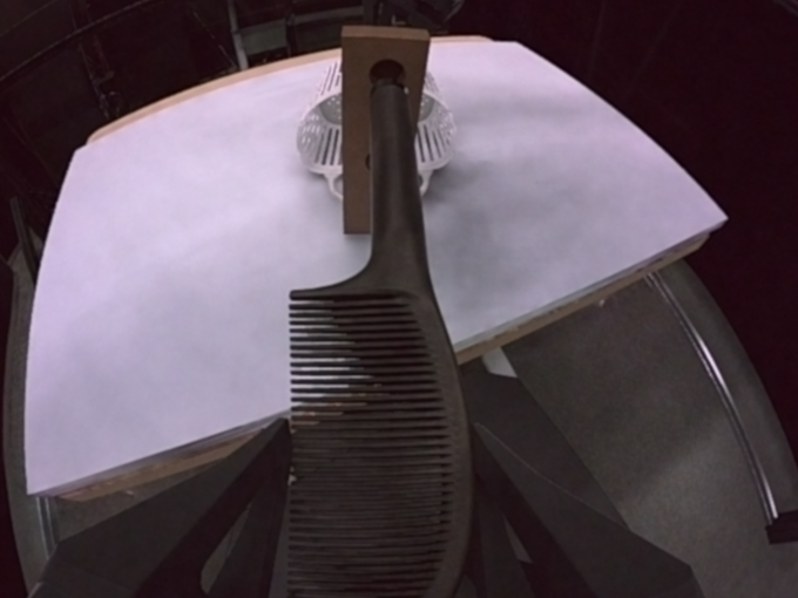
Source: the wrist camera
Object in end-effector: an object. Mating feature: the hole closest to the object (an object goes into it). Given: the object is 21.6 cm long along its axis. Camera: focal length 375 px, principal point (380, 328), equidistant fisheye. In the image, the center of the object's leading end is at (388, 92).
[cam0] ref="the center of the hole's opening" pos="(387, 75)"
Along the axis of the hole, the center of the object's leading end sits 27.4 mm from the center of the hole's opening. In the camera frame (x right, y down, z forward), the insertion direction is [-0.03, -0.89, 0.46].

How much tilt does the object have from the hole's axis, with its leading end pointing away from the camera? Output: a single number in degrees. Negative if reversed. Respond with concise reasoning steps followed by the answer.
Leading end at (388, 92)
50 mm back along its center line: (393, 155)
If it were straight, that would be at (394, 148)
The difference has a component of 7.5 px away from the camera
At about 1.98 px/mm, that's 7.5 / 1.98 = 3.8 mm
Its rear end leans asin(3.8 / 50) = 4° that way, so its leading end points towards the camera
Final answer: -4
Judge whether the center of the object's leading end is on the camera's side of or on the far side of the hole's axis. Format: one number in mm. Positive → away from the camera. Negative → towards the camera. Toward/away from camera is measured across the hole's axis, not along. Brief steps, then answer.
Leading end at (388, 92), hole at (387, 75)
Gap along the axis ≈ 27.4 mm
Pushed straight in, it lands at (386, 71)
Its miss has a component of 3.5 px towards the camera
Scale that way ≈ 1.56 px/mm
Offset = 3.5 / 1.56 = 2.2 mm
Final answer: -2.2
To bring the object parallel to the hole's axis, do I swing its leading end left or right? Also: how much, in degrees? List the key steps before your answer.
Leading end at (388, 92)
50 mm back along its center line: (393, 155)
If it were straight, that would be at (394, 148)
The difference has a component of 1.6 px left
At about 2.54 px/mm, that's 1.6 / 2.54 = 0.6 mm
Its rear end leans asin(0.6 / 50) = 1° that way, so its leading end points right
Final answer: 1 degree left
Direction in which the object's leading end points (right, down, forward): [-0.03, -0.92, 0.39]
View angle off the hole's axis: 24 degrees
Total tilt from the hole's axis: 4 degrees
